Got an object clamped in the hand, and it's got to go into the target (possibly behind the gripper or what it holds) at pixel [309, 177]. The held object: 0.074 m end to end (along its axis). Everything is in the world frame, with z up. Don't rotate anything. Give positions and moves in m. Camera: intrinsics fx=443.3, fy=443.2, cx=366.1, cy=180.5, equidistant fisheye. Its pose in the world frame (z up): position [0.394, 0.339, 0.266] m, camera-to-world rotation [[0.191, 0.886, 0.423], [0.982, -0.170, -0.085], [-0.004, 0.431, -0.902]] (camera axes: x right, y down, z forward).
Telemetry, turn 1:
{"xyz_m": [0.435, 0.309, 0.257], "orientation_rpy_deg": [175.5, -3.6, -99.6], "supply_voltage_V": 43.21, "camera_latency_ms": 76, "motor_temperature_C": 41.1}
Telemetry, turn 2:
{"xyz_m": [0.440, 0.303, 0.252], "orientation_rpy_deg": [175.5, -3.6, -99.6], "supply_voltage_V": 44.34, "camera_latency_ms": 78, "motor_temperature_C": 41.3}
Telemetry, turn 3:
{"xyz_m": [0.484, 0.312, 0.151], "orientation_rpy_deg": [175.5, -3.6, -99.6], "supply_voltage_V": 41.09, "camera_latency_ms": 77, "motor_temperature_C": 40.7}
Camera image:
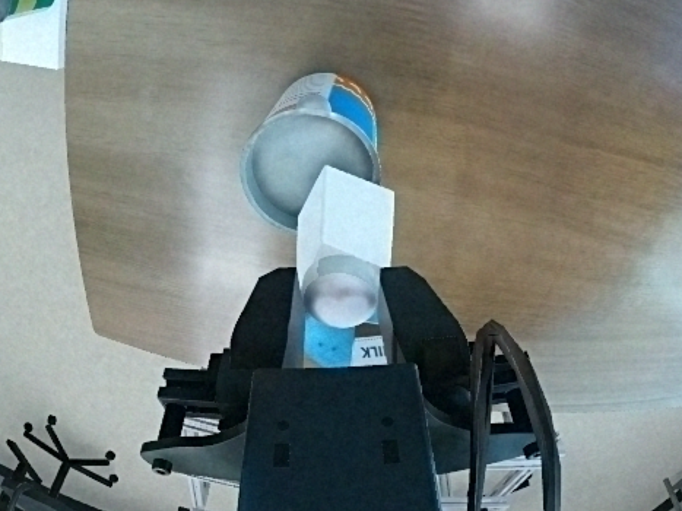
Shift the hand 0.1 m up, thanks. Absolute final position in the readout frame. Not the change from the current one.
[0.484, 0.312, 0.251]

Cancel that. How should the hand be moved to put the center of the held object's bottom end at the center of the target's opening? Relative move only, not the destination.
[-0.017, -0.014, -0.001]
